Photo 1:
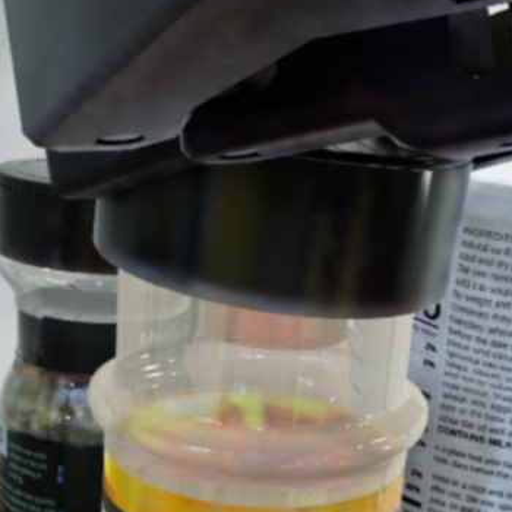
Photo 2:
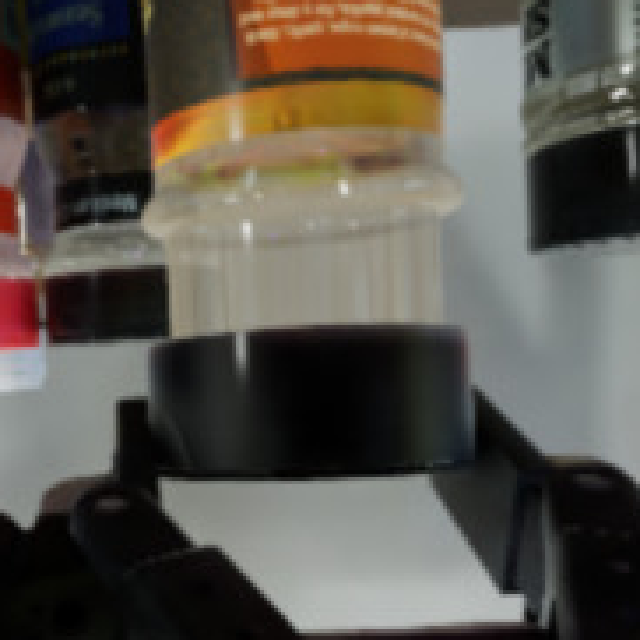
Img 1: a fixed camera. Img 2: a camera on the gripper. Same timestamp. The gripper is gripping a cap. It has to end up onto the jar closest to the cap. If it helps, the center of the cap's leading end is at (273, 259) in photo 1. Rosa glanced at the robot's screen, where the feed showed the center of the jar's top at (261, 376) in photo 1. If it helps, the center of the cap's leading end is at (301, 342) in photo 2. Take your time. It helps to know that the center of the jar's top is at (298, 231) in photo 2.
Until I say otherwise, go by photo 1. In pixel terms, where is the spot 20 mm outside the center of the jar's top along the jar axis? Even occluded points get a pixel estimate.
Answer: (270, 254)
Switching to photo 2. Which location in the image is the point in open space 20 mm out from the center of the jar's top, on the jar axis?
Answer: (303, 346)
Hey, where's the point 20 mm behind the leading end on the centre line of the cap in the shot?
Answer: (306, 456)
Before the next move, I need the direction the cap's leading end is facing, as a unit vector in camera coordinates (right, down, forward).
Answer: [-0.04, -1.00, 0.03]
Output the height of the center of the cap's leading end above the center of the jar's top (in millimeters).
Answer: 19.4 mm
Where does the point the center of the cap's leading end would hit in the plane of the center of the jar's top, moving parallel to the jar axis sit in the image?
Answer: (296, 231)
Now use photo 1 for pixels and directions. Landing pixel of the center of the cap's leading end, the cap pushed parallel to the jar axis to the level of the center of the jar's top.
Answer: (264, 376)
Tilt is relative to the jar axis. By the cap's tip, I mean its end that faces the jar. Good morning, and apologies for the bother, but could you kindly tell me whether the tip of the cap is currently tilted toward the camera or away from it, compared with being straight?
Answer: Away
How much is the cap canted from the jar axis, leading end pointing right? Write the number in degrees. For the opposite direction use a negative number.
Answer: -4
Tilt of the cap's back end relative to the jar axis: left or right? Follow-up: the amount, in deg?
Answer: right, 4 deg
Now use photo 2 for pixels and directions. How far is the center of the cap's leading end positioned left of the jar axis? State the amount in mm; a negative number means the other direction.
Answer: 0.3
